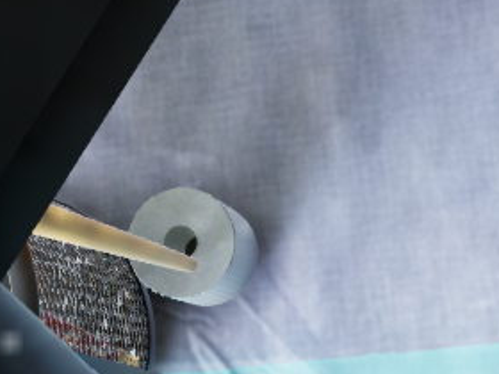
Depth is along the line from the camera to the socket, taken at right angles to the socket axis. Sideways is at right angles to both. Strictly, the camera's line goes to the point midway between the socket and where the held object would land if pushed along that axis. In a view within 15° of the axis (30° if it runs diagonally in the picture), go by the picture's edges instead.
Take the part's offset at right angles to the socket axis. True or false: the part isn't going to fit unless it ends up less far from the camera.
False

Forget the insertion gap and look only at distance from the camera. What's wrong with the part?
Too close to the camera.

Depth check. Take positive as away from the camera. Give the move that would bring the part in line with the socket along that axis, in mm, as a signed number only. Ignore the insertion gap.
+6

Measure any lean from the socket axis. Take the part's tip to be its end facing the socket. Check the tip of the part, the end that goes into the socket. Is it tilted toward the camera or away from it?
Toward the camera

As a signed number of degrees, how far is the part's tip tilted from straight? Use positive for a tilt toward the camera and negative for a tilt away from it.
+11°

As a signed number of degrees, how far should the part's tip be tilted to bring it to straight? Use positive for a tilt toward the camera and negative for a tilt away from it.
-11°

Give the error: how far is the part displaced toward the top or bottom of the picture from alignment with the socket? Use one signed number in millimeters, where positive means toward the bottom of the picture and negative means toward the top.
+4 mm

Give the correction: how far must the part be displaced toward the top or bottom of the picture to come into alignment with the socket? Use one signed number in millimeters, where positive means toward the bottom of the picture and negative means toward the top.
-4 mm
